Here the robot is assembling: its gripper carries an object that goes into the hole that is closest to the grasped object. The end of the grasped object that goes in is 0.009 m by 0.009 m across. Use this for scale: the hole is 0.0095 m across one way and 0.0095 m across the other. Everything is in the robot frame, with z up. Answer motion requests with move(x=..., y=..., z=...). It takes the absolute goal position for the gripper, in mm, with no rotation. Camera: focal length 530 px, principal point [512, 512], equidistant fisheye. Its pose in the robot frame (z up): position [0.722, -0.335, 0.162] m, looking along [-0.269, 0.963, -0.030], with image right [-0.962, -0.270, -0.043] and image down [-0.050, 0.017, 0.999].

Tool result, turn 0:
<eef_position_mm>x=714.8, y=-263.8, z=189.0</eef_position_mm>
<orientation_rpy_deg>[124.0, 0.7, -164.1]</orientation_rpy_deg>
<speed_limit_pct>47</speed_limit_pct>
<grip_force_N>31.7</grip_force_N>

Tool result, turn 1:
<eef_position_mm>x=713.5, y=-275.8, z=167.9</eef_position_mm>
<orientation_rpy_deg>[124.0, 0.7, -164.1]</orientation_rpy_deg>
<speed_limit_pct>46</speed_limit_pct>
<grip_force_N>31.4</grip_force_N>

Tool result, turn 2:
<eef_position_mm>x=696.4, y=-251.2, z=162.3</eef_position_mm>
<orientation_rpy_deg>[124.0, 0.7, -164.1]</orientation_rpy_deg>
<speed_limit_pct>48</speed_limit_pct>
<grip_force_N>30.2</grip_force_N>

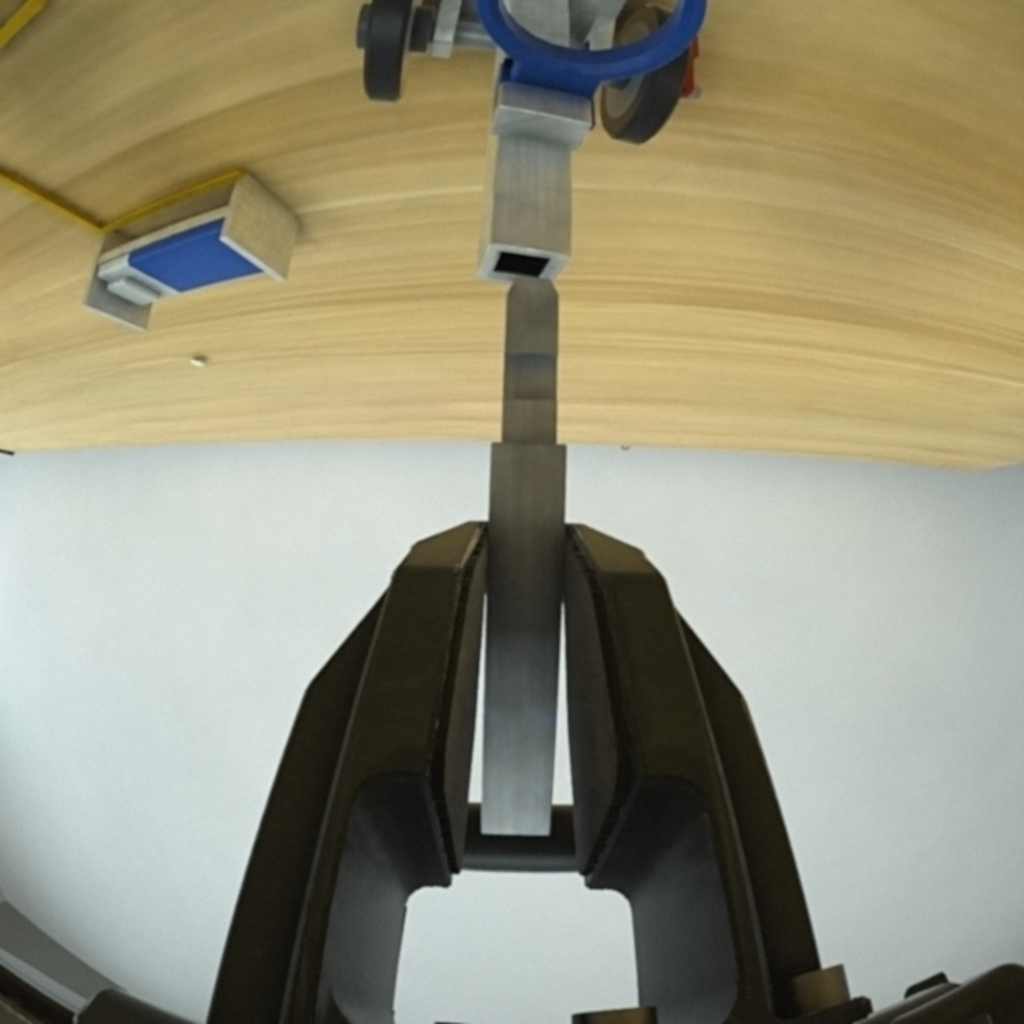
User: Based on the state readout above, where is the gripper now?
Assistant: x=696.4, y=-251.2, z=162.3

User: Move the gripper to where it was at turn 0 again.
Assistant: move(x=714.8, y=-263.8, z=189.0)

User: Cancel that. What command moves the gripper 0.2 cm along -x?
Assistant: move(x=694.4, y=-251.2, z=162.3)
